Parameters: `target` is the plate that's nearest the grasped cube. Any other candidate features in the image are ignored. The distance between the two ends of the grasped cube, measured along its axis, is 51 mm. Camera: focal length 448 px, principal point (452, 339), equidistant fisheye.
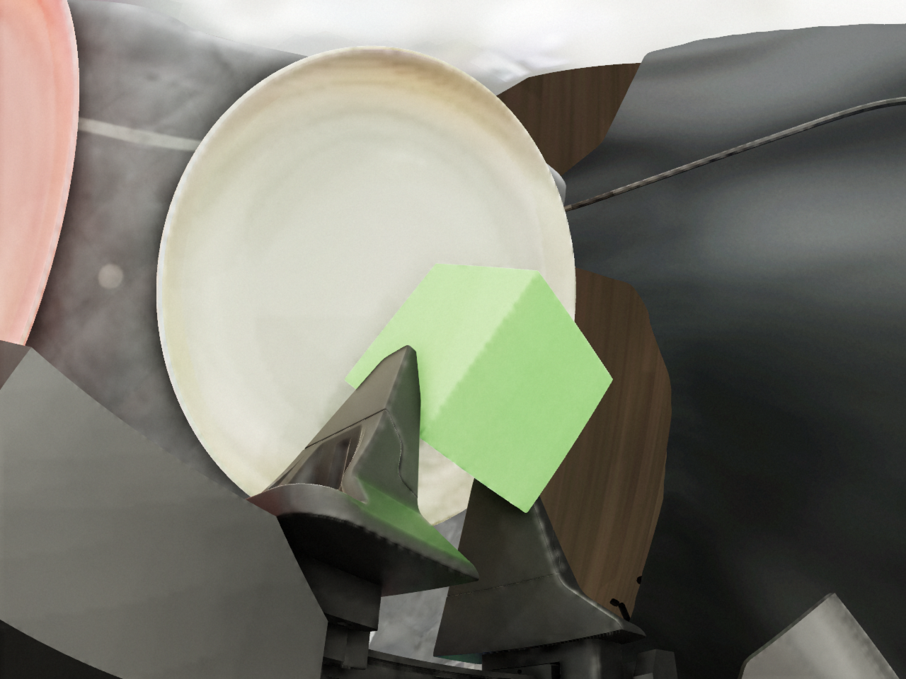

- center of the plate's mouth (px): (432, 291)
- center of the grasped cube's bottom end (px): (437, 362)
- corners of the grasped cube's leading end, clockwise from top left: (435, 262), (512, 348), (439, 451), (343, 379)
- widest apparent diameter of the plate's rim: 483 px
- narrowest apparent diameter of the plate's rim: 407 px
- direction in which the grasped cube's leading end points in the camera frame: [-0.55, -0.17, 0.82]
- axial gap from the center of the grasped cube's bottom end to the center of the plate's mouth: 13.3 mm
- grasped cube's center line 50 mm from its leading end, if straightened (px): (553, 384)
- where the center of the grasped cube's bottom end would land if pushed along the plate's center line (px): (414, 358)

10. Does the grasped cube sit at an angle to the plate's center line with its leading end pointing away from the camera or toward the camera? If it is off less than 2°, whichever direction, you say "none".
away

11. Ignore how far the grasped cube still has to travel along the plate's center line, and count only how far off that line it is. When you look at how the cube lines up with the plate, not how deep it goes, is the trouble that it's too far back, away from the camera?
No

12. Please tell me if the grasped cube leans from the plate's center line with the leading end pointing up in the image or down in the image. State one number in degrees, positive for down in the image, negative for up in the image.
-6
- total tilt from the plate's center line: 9°
